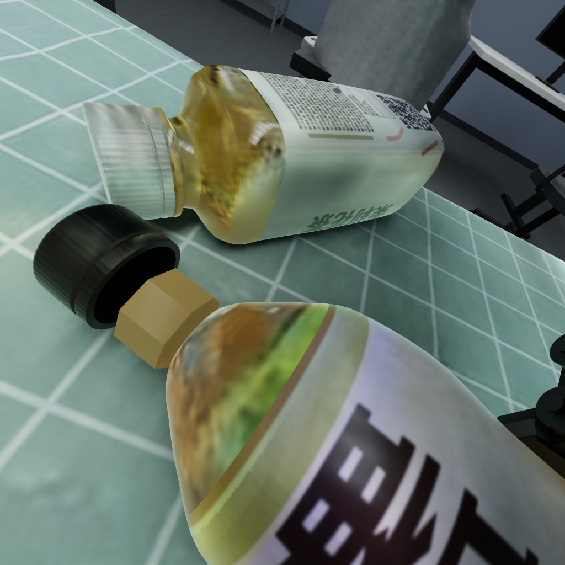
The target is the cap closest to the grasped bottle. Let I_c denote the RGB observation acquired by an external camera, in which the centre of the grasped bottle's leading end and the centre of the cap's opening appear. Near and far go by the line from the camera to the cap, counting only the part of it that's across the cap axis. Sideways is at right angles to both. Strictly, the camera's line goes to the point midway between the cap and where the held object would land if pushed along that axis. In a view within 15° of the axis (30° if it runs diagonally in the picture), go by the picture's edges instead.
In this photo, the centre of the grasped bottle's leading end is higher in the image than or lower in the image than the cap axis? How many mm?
Lower, 1.8 mm

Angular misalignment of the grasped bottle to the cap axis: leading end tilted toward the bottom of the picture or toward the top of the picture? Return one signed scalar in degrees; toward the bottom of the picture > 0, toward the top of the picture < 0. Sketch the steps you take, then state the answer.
Leading end at (153, 303)
50 mm back along its center line: (291, 411)
If it were straight, that would be at (288, 410)
The difference has a component of 1.0 px toward the top of the picture
At about 3.85 px/mm, that's 1.0 / 3.85 = 0.3 mm
Its tail end leans asin(0.3 / 50) = 0° that way
Answer: 0

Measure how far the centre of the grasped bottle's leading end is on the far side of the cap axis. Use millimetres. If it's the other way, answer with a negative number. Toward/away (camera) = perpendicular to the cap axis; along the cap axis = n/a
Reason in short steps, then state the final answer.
Leading end at (153, 303), cap at (140, 285)
Gap along the axis ≈ 4.8 mm
Pushed straight in, it lands at (140, 294)
Its miss has a component of 6.7 px further from the camera
Scale that way ≈ 1.55 px/mm
Offset = 6.7 / 1.55 = 4.3 mm
Answer: 4.3

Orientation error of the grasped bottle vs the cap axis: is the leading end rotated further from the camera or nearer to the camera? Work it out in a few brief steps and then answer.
If it were straight, the grasped bottle would be seen about 69° from end-on
It's seen about 65° from end-on
Its tail end leans 69 - 65 = 4° nearer to the camera, so its leading end points further from the camera
Answer: Further

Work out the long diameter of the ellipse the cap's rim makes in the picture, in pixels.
103 px

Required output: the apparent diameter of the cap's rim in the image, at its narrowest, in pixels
44 px

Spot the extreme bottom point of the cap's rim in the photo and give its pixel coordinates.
(101, 323)

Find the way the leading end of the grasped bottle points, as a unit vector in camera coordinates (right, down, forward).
[-0.81, -0.58, 0.11]
